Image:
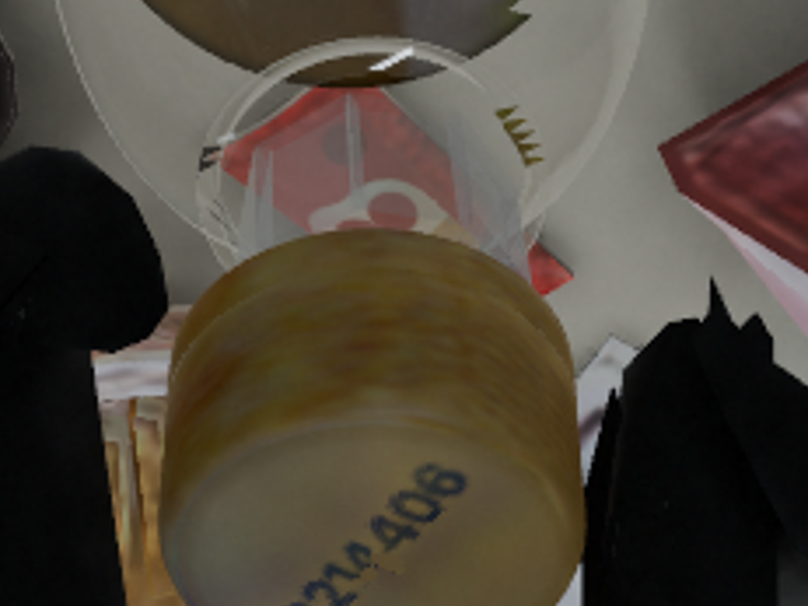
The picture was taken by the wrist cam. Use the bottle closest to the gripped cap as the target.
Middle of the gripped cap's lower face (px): [372, 380]
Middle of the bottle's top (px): [385, 313]
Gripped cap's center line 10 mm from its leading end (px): [373, 482]
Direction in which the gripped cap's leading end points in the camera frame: [-0.04, -0.74, 0.67]
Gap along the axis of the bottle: 13.6 mm
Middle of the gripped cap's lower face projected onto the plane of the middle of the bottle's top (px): [365, 262]
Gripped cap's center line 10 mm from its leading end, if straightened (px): [378, 478]

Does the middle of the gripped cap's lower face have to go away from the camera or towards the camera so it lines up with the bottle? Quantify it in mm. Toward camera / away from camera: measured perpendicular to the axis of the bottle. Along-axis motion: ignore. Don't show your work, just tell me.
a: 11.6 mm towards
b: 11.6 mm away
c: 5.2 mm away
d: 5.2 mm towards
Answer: c

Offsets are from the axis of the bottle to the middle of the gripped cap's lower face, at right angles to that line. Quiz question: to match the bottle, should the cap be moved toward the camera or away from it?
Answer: Away from it

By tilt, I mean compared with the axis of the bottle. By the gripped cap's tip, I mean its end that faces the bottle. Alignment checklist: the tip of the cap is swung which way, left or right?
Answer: right

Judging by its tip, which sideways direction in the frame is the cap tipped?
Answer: Right

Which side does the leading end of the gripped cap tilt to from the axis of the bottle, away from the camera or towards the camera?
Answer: Towards

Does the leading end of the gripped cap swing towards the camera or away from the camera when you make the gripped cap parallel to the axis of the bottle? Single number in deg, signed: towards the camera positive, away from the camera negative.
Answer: -2.0
